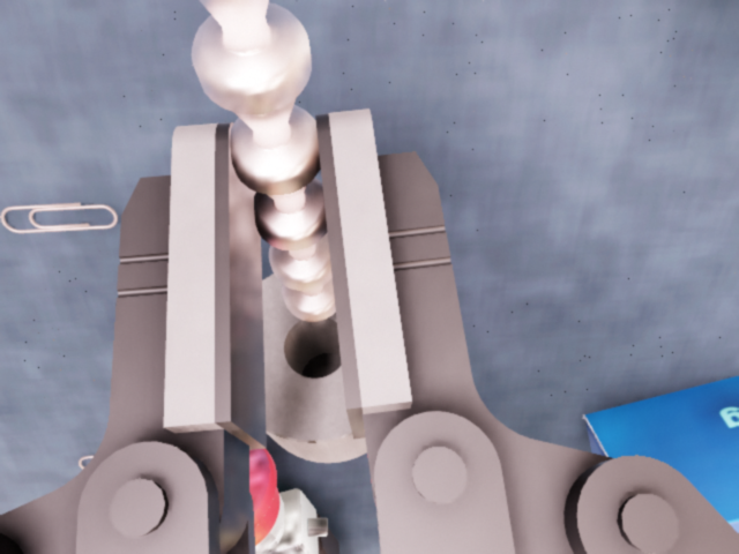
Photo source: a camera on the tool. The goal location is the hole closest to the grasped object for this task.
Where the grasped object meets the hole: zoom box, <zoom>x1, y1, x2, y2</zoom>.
<zoom>210, 170, 480, 440</zoom>
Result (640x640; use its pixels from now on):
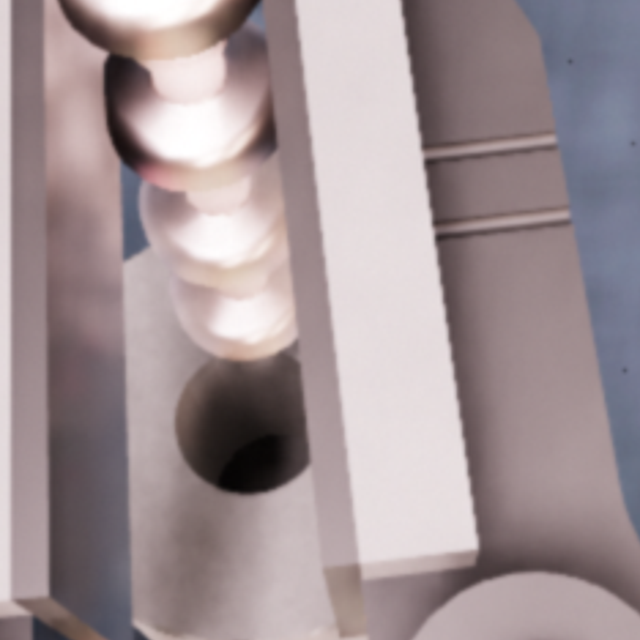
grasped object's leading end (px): [246, 296]
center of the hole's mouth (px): [250, 419]
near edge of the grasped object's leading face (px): [267, 360]
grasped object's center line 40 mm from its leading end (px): [180, 44]
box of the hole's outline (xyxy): [175, 347, 326, 494]
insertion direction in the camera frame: [0.03, 0.38, 0.93]
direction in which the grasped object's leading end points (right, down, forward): [0.02, 0.39, 0.92]
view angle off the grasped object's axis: 22°
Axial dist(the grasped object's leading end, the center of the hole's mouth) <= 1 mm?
no
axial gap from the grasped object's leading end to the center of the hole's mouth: 24.2 mm
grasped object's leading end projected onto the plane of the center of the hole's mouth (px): [273, 385]
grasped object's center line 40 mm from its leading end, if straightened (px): [172, 49]
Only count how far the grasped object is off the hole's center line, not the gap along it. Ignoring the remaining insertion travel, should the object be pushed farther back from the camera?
No.
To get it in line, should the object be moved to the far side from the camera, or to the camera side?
To the camera side, 2.4 mm.
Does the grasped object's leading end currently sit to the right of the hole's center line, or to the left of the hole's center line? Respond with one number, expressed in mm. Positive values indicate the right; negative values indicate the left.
3.0
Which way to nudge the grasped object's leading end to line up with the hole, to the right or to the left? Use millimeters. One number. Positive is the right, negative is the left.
-3.0
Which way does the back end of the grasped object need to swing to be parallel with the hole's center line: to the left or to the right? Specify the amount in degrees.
left, 1°
